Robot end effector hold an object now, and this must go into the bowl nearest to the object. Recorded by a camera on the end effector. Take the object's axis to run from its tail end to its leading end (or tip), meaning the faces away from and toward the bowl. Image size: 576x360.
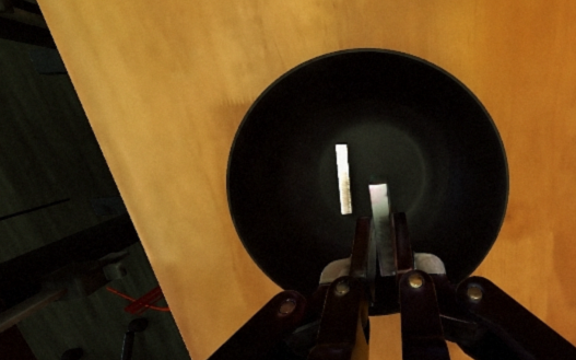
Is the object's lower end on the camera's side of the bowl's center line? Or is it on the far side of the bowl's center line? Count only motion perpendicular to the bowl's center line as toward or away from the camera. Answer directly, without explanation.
Far side
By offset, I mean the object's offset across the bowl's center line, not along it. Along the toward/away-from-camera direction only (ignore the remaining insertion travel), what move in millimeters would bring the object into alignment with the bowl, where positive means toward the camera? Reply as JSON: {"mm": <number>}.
{"mm": 6.9}
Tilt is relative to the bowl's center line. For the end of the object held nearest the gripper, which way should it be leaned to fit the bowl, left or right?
right
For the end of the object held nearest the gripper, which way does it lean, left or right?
left
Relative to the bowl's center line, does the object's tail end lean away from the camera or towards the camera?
Away
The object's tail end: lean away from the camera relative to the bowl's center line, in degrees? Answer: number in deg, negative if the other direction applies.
+6
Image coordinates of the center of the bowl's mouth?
(372, 203)
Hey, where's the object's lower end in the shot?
(384, 221)
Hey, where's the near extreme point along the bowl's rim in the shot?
(363, 50)
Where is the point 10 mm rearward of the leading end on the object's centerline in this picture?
(384, 230)
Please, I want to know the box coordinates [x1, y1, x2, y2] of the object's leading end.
[370, 173, 396, 262]
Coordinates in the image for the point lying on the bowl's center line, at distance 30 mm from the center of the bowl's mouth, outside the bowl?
(371, 224)
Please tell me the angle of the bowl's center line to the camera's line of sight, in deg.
20
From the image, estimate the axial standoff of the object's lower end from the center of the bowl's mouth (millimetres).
12.1
